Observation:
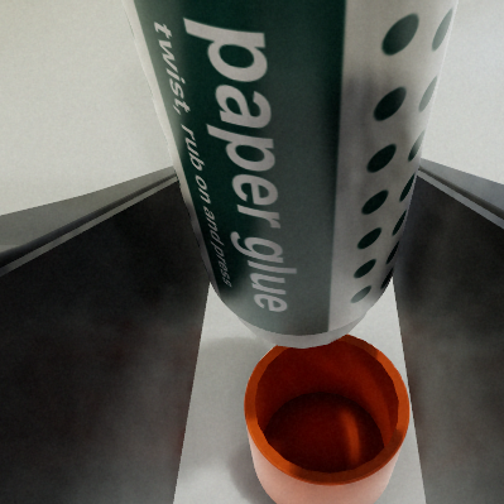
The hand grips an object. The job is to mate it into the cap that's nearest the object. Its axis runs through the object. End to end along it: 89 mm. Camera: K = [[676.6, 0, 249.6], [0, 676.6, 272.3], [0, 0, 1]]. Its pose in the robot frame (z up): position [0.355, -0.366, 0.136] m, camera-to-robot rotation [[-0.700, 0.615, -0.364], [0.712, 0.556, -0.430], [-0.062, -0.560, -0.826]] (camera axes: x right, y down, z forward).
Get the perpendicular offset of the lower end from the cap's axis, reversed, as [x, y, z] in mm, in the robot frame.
[5.5, 11.0, 0.0]
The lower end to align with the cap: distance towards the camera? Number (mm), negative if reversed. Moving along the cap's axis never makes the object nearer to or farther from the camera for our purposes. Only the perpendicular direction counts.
11
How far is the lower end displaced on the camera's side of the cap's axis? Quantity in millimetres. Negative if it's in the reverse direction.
-11
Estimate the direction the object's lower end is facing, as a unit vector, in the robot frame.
[-0.11, -0.08, -0.99]
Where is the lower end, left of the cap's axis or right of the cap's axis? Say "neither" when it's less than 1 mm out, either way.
Left
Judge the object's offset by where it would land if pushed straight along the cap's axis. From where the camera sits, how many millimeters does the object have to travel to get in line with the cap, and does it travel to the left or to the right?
5 mm, to the right
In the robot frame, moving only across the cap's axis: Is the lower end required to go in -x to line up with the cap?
No
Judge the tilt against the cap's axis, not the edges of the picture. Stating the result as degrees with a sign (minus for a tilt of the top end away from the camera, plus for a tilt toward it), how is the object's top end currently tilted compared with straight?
+8°
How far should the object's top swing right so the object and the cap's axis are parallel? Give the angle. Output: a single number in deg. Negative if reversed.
1
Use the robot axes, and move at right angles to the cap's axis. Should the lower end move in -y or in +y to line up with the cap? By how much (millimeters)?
+y, 11 mm
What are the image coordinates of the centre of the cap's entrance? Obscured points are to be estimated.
(326, 402)
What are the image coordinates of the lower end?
(300, 278)
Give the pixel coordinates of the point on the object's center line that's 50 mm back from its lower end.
(291, 36)
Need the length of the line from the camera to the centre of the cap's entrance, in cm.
12.0 cm
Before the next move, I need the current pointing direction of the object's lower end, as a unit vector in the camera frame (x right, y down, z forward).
[0.08, 0.45, 0.89]
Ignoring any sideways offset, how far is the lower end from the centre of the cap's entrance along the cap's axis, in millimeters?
22 mm
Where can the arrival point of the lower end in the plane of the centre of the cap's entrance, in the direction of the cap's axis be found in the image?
(300, 343)
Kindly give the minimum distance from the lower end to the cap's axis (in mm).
12 mm
